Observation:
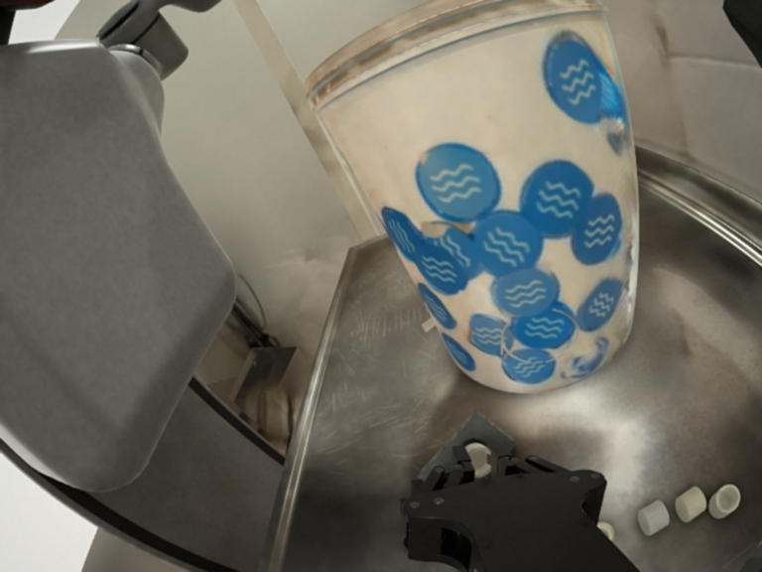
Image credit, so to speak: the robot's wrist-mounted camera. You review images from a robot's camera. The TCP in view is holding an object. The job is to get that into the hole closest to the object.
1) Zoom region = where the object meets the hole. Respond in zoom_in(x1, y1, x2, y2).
zoom_in(420, 390, 520, 490)
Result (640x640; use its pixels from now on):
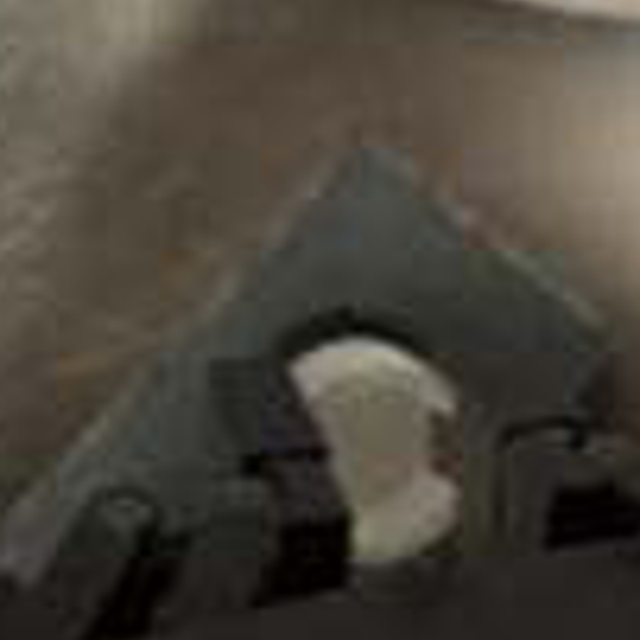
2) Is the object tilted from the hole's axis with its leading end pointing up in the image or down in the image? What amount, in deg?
Down, 3°
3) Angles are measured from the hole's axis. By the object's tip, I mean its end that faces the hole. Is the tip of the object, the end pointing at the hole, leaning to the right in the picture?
No
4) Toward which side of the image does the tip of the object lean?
Left
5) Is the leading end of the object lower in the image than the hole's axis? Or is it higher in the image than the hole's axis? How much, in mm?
Higher, 0.3 mm
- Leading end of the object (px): x=346, y=433
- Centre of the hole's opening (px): x=340, y=399
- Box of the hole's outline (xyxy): [247, 310, 433, 487]
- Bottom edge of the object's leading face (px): x=345, y=525
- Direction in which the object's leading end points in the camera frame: [0.05, 0.30, 0.95]
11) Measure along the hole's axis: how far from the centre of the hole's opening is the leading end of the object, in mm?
Can't tell exactly when looking along the axis: probably 0 to 20 mm. A look from the side would settle it.
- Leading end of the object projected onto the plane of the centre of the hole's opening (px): x=341, y=397
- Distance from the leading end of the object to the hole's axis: 0.3 mm
